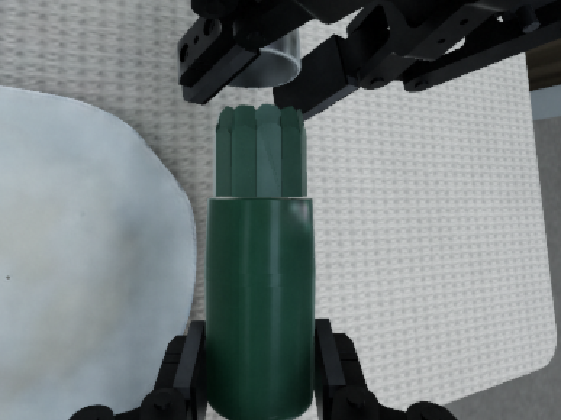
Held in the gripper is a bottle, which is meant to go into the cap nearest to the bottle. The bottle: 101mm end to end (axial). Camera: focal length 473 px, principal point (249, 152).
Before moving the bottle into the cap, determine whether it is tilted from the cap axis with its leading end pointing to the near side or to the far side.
Near side
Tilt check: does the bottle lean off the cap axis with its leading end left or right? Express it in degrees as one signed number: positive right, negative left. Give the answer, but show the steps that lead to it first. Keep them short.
Leading end at (259, 110)
50 mm back along its center line: (259, 251)
If it were straight, that would be at (258, 252)
The difference has a component of 1.7 px right
At about 2.93 px/mm, that's 1.7 / 2.93 = 0.6 mm
Its tail end leans asin(0.6 / 50) = 1° that way, so its leading end points left
=> -1
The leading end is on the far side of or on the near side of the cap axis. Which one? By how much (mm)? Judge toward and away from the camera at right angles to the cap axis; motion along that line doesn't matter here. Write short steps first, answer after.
Leading end at (259, 110), cap at (250, 70)
Gap along the axis ≈ 19.4 mm
Pushed straight in, it lands at (260, 60)
Its miss has a component of 10.2 px to the near side
Scale that way ≈ 1.12 px/mm
Offset = 10.2 / 1.12 = 9.1 mm
=> Near side, 9.1 mm
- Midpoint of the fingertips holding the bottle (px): (260, 351)
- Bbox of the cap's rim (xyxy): [205, 50, 295, 87]
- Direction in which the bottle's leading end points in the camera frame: [0.00, -1.00, 0.08]
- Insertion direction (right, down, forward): [0.01, -0.97, 0.25]
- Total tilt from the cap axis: 10 degrees
